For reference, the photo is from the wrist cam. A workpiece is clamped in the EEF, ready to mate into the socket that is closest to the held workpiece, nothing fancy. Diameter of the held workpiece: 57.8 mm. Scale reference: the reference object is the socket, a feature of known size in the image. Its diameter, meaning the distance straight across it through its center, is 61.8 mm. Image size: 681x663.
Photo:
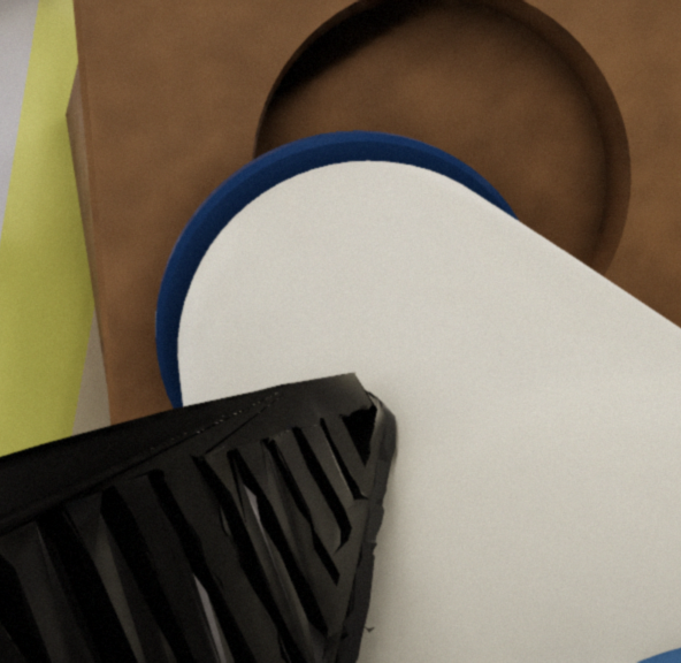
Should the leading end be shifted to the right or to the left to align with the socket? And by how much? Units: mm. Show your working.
Leading end at (354, 324), socket at (446, 180)
Gap along the axis ≈ 11.8 mm
Pushed straight in, it lands at (349, 315)
Its miss has a component of 97.3 px to the left
Scale that way ≈ 6.17 px/mm
Offset = 97.3 / 6.17 = 15.8 mm
Final answer: 15.8 mm right

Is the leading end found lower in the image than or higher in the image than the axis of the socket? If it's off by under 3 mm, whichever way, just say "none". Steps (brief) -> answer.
Leading end at (354, 324), socket at (446, 180)
Gap along the axis ≈ 11.8 mm
Pushed straight in, it lands at (349, 315)
Its miss has a component of 134.8 px toward the bottom of the picture
Scale that way ≈ 6.22 px/mm
Offset = 134.8 / 6.22 = 21.7 mm
Final answer: Lower

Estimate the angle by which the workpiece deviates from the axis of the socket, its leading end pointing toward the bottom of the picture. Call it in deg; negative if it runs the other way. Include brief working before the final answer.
Leading end at (354, 324)
50 mm back along its center line: (445, 473)
If it were straight, that would be at (388, 380)
The difference has a component of 98.0 px toward the bottom of the picture
At about 9.43 px/mm, that's 98.0 / 9.43 = 10.4 mm
Its back end leans asin(10.4 / 50) = 12° that way, so its leading end points toward the top of the picture
Final answer: -12

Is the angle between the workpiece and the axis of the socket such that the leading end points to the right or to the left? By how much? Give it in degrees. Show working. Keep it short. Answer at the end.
Leading end at (354, 324)
50 mm back along its center line: (445, 473)
If it were straight, that would be at (388, 380)
The difference has a component of 59.0 px to the right
At about 9.53 px/mm, that's 59.0 / 9.53 = 6.2 mm
Its back end leans asin(6.2 / 50) = 7° that way, so its leading end points to the left
Final answer: 7 degrees left
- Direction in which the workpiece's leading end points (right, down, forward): [-0.26, -0.32, 0.91]
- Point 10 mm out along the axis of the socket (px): (456, 178)
